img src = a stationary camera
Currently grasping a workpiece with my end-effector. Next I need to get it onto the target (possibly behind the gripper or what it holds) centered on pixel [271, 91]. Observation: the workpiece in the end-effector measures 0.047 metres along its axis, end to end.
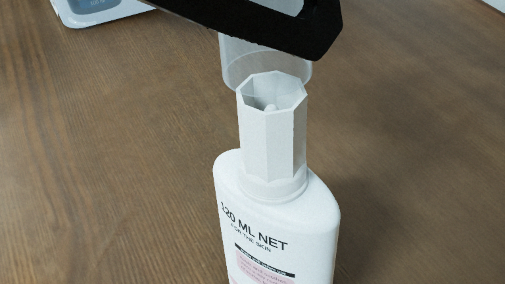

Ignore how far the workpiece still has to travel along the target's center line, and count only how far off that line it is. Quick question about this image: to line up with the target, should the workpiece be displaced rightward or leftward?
It should be displaced rightward.
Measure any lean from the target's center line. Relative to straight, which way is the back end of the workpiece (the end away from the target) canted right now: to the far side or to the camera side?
Far side
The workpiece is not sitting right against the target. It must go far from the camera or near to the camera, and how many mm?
Near to the camera, by 1.0 mm.
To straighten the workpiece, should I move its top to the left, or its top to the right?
Top to the right
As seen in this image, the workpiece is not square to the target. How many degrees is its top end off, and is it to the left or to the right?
2 degrees, to the left
